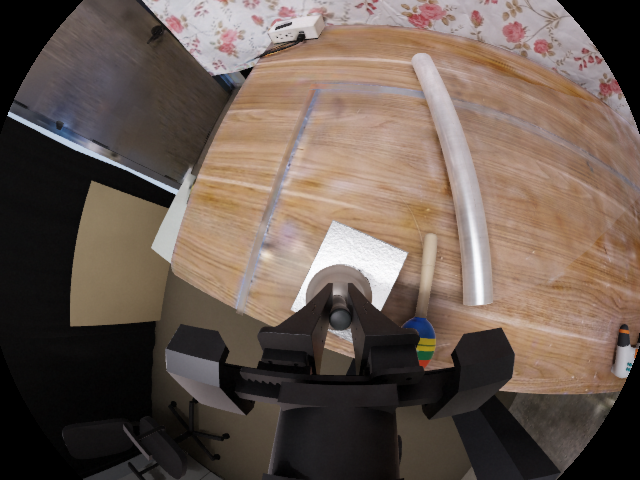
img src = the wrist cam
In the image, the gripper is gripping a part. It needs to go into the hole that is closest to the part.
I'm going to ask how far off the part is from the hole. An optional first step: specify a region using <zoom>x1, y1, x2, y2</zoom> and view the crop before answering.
<zoom>230, 230, 420, 420</zoom>
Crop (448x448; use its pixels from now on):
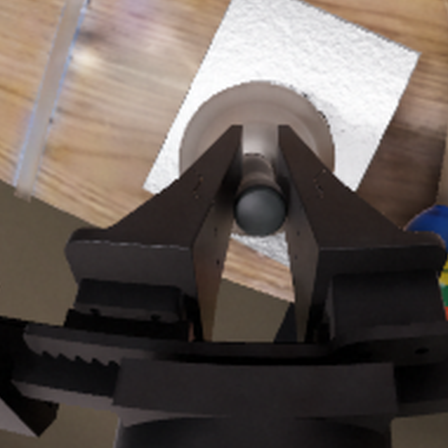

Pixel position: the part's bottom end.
x=256, y=160

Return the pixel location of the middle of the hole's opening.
x=262, y=150

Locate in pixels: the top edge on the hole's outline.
x=262, y=79

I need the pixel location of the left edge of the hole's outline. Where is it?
x=194, y=149

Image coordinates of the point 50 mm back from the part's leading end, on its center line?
x=257, y=173

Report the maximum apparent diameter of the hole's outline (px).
141 px

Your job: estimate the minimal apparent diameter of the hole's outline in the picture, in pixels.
138 px

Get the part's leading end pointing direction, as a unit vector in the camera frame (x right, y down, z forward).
[0.08, 0.15, 0.99]

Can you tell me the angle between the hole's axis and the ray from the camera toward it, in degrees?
11 degrees

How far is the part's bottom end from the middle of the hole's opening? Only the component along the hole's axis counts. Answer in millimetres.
Unclear from nearly end-on: roughly 16 to 46 mm. A side view would settle it.

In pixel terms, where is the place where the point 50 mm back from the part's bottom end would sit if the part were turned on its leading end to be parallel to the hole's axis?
x=231, y=170

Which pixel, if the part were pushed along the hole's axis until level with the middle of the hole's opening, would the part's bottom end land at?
x=268, y=155

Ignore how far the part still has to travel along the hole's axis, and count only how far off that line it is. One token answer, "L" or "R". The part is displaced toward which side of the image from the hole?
R

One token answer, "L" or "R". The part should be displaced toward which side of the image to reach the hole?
L

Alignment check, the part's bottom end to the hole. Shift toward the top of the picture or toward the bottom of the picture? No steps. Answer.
up

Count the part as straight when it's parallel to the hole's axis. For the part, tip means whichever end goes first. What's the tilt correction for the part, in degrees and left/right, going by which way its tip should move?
12° right

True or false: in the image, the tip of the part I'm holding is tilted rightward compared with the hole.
False
